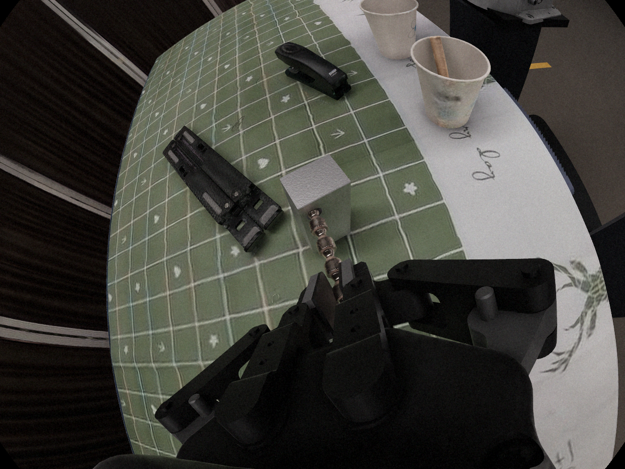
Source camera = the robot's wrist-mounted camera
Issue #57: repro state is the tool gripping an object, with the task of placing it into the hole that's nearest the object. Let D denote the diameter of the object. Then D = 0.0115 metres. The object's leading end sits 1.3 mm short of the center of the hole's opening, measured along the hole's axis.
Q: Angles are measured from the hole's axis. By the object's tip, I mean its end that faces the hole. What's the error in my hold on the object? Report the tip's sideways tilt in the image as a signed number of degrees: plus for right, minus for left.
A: 9°
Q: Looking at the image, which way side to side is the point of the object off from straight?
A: Right
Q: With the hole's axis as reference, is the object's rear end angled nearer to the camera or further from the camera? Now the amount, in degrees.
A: Nearer, 10°
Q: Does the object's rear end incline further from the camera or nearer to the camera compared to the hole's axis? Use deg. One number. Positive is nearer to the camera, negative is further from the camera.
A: 10
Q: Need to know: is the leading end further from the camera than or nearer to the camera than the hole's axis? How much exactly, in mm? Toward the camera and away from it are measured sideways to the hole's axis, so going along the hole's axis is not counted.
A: Nearer, 4.7 mm
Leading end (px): (313, 213)
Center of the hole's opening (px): (314, 213)
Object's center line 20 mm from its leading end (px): (322, 236)
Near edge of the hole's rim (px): (312, 210)
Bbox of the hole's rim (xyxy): [306, 208, 322, 219]
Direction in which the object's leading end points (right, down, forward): [-0.29, -0.79, 0.54]
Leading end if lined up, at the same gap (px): (315, 215)
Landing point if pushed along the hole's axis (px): (312, 211)
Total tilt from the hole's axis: 13°
